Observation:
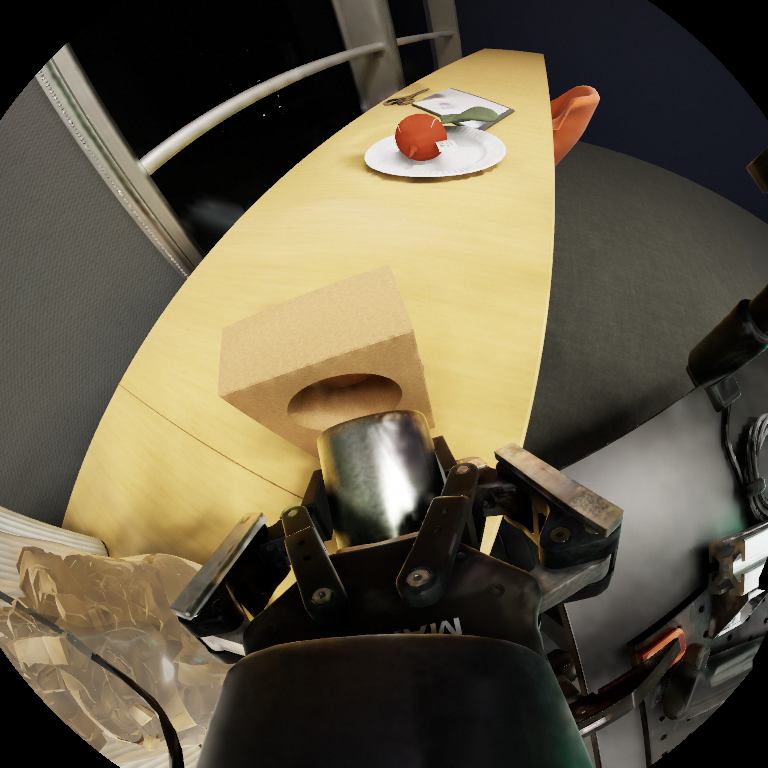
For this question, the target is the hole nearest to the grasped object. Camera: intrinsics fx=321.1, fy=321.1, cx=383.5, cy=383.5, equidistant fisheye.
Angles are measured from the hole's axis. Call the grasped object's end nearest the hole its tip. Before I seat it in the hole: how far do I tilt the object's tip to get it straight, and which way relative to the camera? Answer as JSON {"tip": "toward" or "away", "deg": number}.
{"tip": "away", "deg": 11}

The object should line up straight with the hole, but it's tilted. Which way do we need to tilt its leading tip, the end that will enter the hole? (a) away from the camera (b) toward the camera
a

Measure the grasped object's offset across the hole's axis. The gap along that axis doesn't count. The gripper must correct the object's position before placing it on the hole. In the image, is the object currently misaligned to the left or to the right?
To the right

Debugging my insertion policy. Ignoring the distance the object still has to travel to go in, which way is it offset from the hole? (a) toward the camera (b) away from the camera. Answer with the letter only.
b

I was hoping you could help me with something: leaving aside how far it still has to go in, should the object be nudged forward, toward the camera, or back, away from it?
forward

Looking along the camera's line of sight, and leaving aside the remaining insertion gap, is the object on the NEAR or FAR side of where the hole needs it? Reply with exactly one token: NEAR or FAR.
FAR
